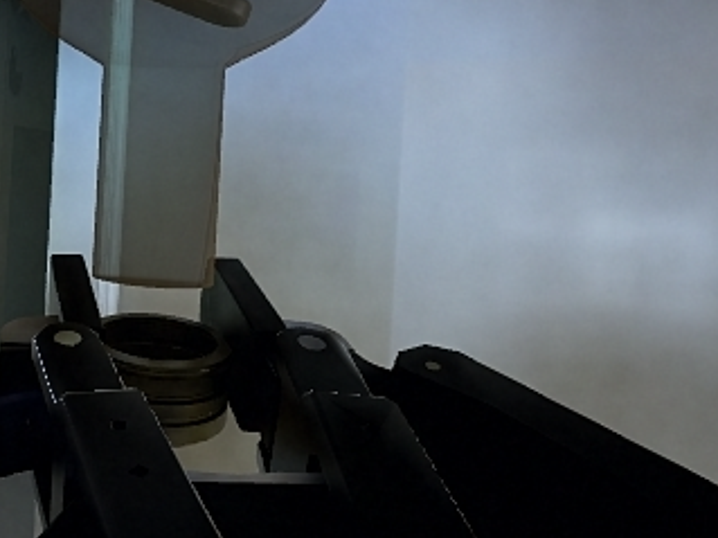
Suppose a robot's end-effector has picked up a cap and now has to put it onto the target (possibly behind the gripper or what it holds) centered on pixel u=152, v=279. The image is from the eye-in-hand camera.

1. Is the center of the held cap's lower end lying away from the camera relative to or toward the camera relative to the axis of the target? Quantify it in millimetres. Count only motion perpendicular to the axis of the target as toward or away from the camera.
Can't tell exactly from this view: somewhere between 1.0 mm toward and 14.0 mm away. A closer look or another angle would help.
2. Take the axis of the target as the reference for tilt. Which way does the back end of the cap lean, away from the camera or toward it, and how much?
Away from the camera, 9 degrees.
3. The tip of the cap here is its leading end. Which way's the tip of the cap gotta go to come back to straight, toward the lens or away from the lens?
Away
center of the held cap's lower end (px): (156, 336)
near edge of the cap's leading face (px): (155, 366)
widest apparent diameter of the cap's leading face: 150 px
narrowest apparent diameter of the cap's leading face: 53 px
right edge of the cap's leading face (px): (232, 344)
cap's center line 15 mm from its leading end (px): (152, 404)
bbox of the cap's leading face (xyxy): [83, 312, 232, 367]
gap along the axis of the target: 12.2 mm
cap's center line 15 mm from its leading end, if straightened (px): (152, 408)
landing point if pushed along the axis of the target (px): (159, 278)
